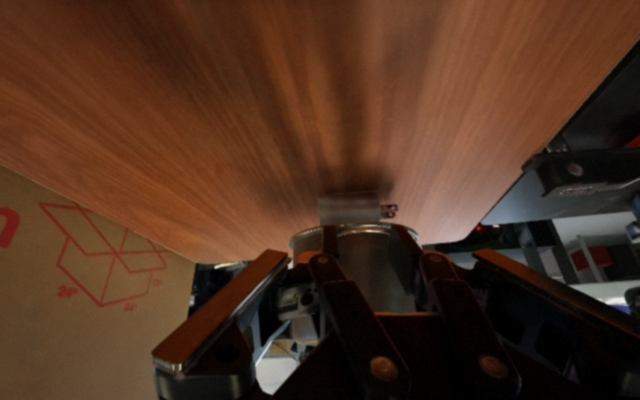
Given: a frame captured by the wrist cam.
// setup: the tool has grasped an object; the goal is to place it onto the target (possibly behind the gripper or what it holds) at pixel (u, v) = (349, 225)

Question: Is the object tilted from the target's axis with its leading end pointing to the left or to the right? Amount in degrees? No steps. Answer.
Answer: right, 2°
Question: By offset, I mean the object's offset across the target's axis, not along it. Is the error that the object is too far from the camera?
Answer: No
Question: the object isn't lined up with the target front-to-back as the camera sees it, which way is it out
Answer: forward, toward the camera
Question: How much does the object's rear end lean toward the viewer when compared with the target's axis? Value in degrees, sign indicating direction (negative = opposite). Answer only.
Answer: -4
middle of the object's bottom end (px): x=352, y=241
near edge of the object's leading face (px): x=349, y=220
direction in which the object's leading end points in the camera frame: [-0.03, -0.92, 0.39]
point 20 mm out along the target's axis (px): x=352, y=249
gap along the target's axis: 15 mm
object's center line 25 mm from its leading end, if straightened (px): x=355, y=274
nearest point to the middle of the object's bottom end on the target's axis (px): x=351, y=243
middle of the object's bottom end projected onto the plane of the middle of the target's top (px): x=350, y=222
